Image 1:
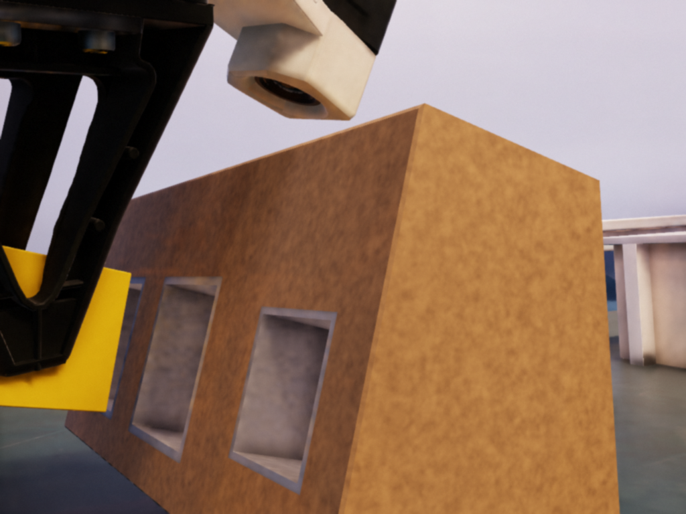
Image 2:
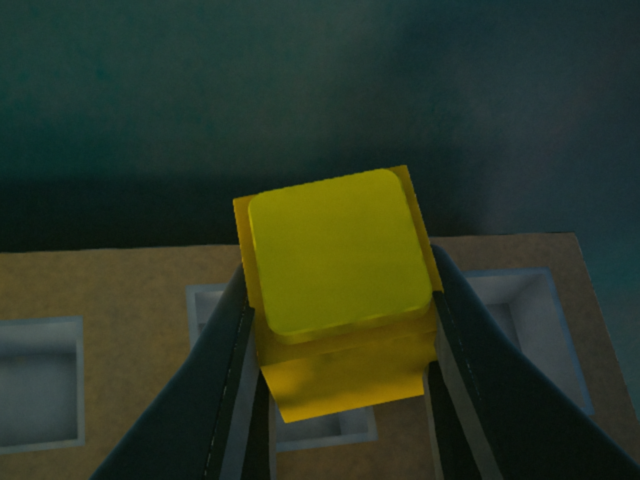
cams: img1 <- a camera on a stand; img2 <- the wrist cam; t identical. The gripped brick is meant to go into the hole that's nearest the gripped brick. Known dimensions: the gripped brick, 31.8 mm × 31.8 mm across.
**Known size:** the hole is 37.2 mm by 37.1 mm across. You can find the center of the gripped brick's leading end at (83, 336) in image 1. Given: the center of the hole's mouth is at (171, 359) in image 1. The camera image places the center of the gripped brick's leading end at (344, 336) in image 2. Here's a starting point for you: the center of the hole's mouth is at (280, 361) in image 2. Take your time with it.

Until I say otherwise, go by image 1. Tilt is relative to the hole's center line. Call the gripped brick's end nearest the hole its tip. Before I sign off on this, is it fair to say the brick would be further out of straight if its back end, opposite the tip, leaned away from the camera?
No
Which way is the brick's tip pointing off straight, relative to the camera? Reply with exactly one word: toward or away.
away
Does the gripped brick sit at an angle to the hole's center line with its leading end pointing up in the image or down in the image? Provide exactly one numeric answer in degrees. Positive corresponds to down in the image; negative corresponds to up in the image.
-3
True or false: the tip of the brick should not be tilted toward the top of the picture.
True
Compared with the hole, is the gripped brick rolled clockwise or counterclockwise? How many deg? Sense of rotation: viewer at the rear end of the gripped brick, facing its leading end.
2° counterclockwise
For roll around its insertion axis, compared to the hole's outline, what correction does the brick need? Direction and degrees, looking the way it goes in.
Clockwise 2°
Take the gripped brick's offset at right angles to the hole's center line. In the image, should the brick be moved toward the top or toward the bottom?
Bottom
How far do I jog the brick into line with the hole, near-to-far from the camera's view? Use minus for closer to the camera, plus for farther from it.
-10.5 mm
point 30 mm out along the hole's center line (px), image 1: (43, 335)
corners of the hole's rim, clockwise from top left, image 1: (165, 284), (217, 285), (178, 452), (131, 424)
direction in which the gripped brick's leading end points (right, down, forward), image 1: [0.66, 0.20, 0.72]
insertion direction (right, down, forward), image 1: [0.84, 0.25, 0.49]
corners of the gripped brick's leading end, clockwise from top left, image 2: (261, 284), (399, 256), (436, 392), (284, 423)
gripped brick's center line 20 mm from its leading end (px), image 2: (341, 301)
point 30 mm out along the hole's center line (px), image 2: (308, 316)
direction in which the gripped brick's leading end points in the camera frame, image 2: [0.06, 0.45, 0.89]
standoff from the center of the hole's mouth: 19.1 mm
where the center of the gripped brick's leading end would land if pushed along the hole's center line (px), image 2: (323, 362)
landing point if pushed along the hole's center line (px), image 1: (159, 351)
